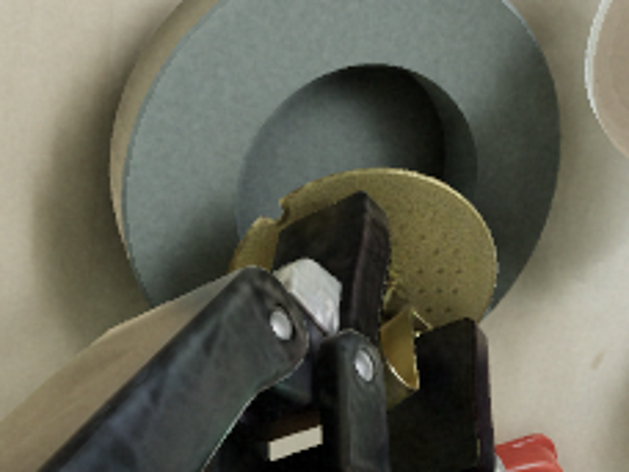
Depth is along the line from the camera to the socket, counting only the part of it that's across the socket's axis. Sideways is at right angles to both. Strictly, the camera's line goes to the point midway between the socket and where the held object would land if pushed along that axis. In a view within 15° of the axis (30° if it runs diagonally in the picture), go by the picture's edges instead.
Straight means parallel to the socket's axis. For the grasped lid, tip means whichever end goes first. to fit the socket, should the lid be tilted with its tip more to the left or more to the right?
left
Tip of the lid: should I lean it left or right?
Left.
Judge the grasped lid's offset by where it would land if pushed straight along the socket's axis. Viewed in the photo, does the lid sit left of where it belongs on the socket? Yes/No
Yes
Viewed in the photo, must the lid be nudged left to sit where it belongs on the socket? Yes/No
No
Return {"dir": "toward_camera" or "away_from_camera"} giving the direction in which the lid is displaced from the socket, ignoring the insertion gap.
{"dir": "away_from_camera"}
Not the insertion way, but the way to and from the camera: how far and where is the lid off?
5.5 mm too far from the camera
